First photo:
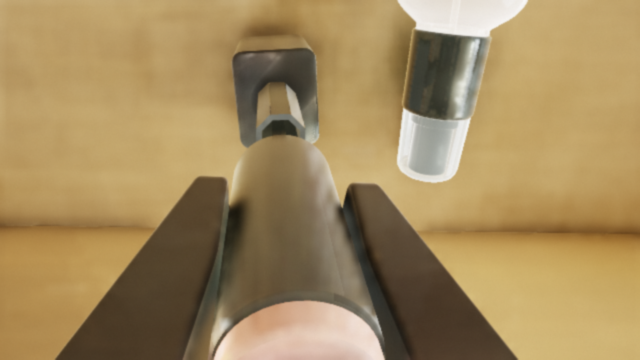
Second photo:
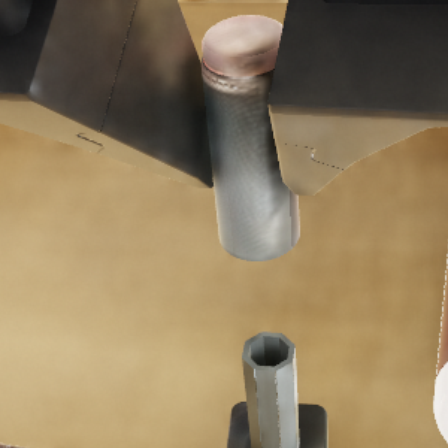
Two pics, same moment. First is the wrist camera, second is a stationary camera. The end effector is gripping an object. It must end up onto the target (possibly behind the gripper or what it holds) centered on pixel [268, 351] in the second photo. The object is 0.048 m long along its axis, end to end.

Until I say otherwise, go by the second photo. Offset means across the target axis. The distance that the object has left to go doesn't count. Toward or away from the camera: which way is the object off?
Away from the camera
